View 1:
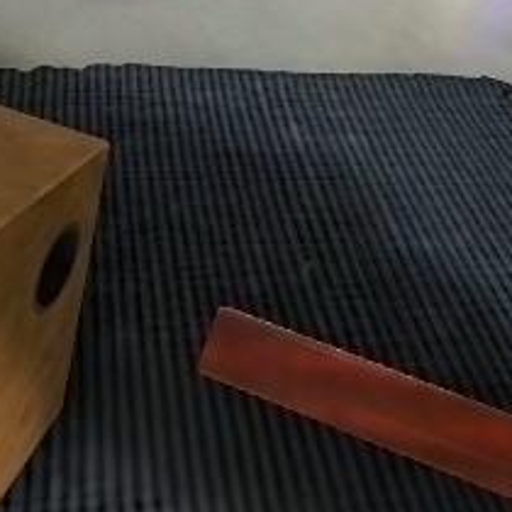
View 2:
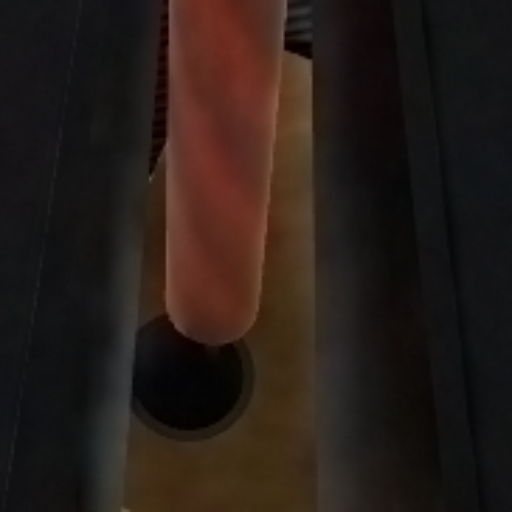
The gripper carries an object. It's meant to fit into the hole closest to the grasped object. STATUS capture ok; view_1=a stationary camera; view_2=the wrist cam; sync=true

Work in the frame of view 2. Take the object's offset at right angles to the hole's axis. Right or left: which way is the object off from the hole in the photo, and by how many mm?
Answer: Right, 2.2 mm

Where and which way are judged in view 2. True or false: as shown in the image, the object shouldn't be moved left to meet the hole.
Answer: False

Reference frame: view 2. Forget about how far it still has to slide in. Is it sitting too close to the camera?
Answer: Yes

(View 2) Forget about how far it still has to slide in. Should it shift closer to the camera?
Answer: No
